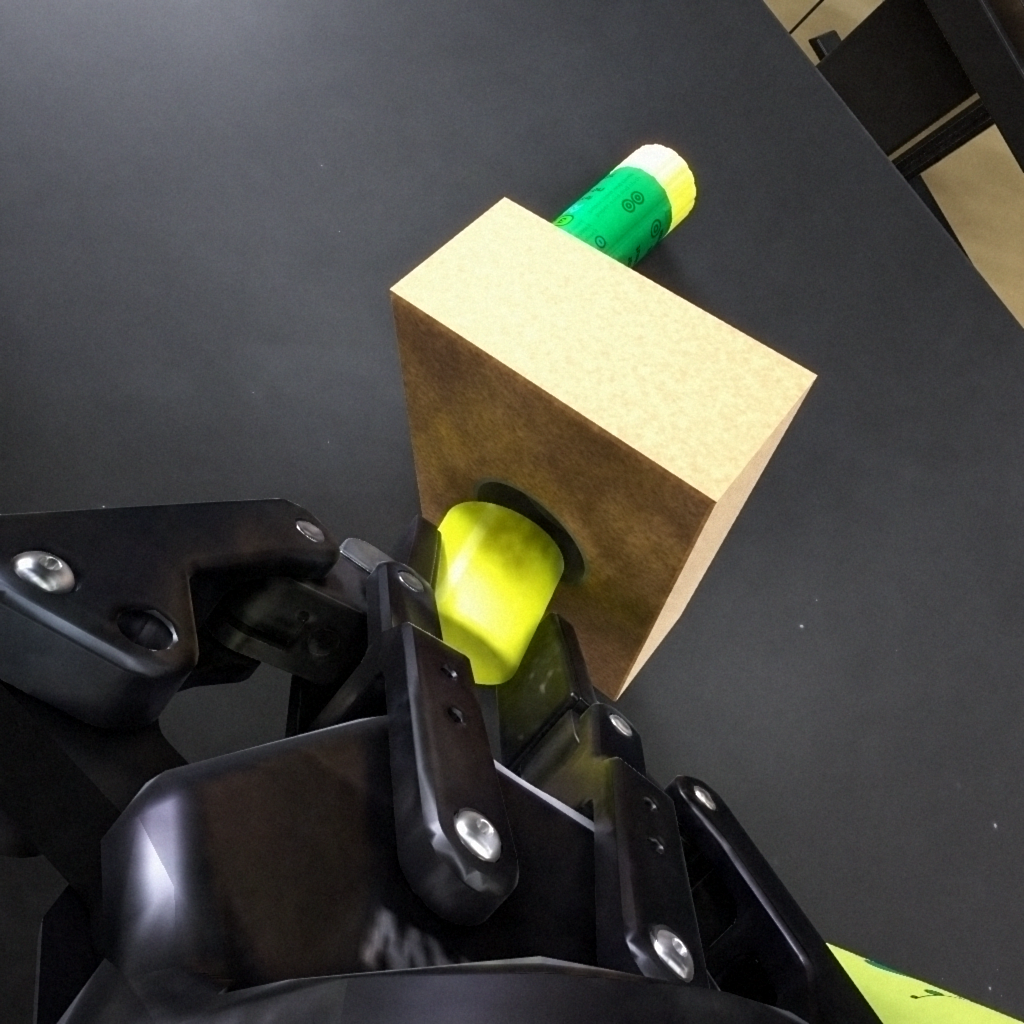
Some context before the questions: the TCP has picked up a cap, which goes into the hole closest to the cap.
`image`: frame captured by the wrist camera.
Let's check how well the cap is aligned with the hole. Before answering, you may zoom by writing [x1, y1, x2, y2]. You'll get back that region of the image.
[320, 400, 630, 710]
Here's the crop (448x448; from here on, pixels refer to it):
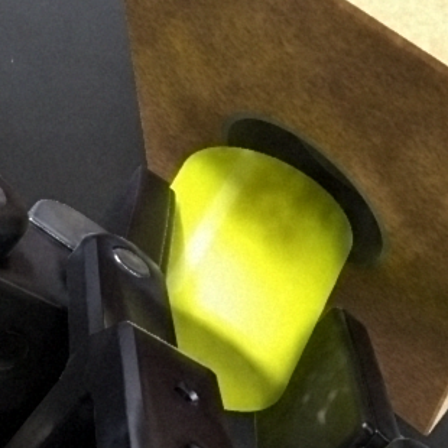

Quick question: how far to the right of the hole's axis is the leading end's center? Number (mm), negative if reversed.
-2.6

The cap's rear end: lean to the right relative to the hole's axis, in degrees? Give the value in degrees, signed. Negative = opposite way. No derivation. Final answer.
13

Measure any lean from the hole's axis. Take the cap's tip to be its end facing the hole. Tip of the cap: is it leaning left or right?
Left.

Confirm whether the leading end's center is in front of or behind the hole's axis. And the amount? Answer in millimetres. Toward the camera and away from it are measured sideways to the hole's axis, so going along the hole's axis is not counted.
Behind, 5.2 mm

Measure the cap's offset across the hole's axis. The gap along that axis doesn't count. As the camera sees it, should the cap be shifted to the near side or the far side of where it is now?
the near side

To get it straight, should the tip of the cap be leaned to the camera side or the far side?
Lean it 10° to the camera side.
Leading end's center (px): (265, 209)
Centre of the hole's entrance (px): (302, 193)
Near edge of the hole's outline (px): (331, 162)
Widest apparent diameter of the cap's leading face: 187 px
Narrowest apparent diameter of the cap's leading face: 96 px
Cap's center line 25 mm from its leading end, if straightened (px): (163, 320)
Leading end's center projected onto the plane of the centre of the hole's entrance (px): (282, 191)
